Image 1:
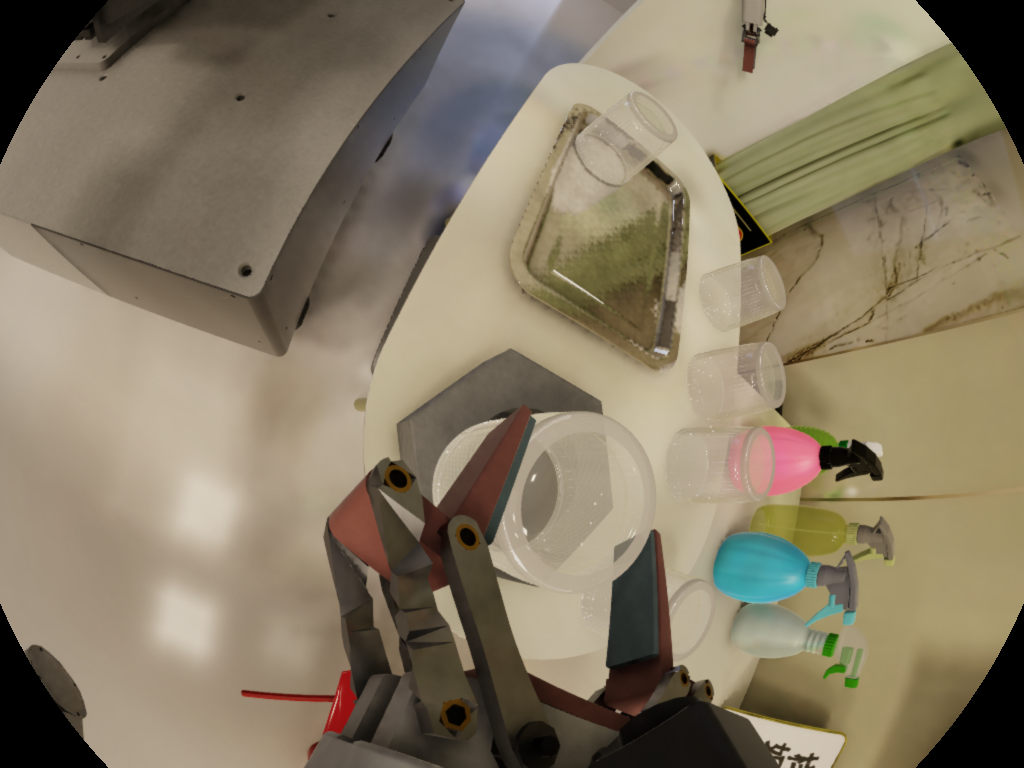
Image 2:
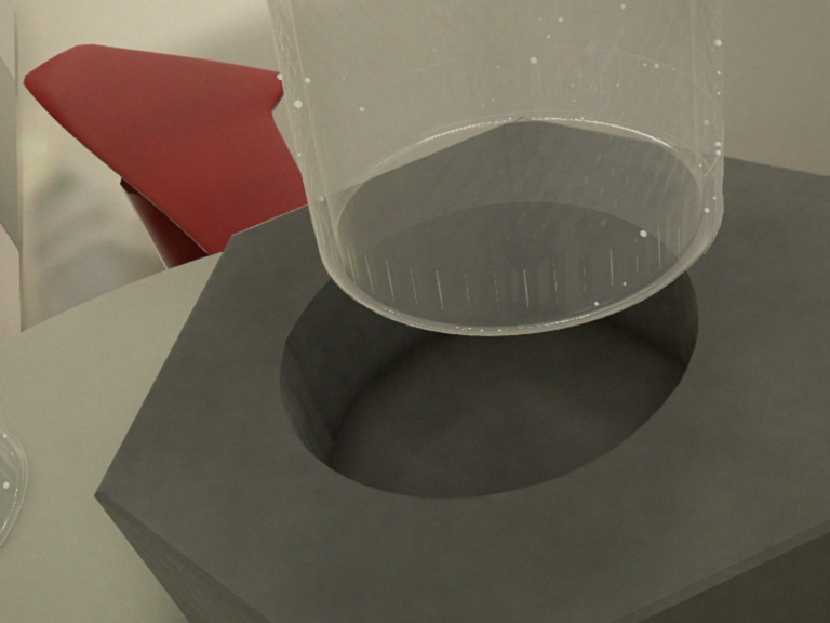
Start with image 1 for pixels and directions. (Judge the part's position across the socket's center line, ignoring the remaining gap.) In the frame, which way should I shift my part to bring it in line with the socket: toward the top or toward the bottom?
top
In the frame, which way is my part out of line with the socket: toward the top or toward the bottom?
bottom
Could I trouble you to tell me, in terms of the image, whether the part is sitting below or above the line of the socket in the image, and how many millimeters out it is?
Below, 13.1 mm
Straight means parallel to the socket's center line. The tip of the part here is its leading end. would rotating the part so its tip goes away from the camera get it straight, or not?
no
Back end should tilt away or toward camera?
away
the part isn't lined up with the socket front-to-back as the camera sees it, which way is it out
forward, toward the camera
